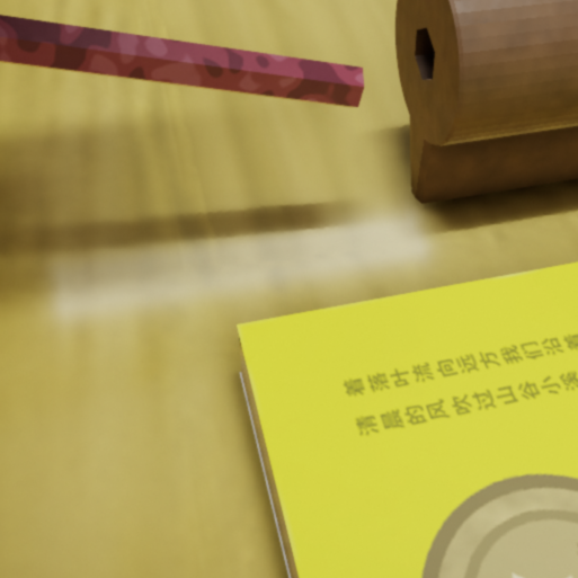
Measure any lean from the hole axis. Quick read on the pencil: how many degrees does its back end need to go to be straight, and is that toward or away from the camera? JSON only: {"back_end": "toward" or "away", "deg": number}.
{"back_end": "away", "deg": 4}

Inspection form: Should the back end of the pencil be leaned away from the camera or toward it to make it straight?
The back end should be leaned 4° away from the camera.

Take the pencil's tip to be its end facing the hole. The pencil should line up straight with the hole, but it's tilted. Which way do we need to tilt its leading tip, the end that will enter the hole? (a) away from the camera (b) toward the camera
b

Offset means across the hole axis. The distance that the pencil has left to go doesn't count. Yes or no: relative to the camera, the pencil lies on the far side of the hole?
No

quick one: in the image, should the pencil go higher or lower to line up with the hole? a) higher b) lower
a

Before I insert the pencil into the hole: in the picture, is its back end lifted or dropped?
Lifted

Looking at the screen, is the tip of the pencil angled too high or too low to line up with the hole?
Too low
